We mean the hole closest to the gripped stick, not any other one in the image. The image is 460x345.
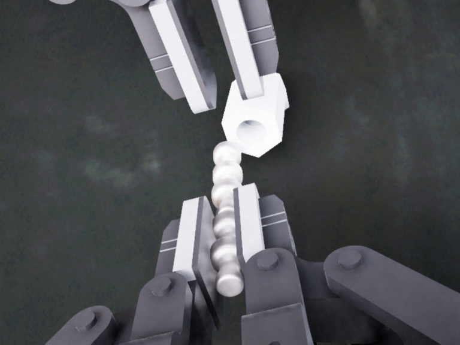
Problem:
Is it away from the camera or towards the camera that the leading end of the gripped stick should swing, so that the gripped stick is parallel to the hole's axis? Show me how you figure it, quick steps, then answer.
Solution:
Leading end at [227, 153]
50 mm back along its center line: [228, 225]
If it were straight, that would be at [206, 245]
The difference has a component of 20.9 px towards the camera
At about 2.25 px/mm, that's 20.9 / 2.25 = 9.3 mm
Its rear end leans asin(9.3 / 50) = 11° that way, so its leading end points away from the camera
Answer: Towards

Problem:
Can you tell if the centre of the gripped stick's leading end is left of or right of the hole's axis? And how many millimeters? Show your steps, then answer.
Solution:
Leading end at [227, 153], hole at [251, 132]
Gap along the axis ≈ 2.8 mm
Pushed straight in, it lands at [228, 149]
Its miss has a component of 19.8 px left
Scale that way ≈ 2.57 px/mm
Offset = 19.8 / 2.57 = 7.7 mm
Answer: Left, 7.7 mm

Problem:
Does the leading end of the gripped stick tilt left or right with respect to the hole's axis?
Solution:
Left

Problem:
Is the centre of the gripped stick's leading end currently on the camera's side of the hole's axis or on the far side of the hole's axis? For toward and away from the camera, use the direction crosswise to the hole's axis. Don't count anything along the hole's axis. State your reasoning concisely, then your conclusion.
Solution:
Leading end at [227, 153], hole at [251, 132]
Gap along the axis ≈ 2.8 mm
Pushed straight in, it lands at [228, 149]
Its miss has a component of 20.5 px away from the camera
Scale that way ≈ 2.1 px/mm
Offset = 20.5 / 2.1 = 9.8 mm
Answer: Far side

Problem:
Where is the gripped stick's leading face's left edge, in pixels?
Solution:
[213, 151]

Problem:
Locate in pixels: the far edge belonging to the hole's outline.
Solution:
[249, 145]

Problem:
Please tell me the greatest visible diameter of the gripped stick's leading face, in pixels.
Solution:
28 px

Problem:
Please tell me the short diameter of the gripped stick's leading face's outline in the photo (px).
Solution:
25 px

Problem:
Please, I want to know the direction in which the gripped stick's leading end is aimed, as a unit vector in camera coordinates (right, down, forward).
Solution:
[-0.01, -0.48, 0.88]

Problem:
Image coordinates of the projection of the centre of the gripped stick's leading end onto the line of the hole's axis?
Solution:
[250, 136]

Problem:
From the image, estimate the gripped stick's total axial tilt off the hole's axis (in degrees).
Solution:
12°
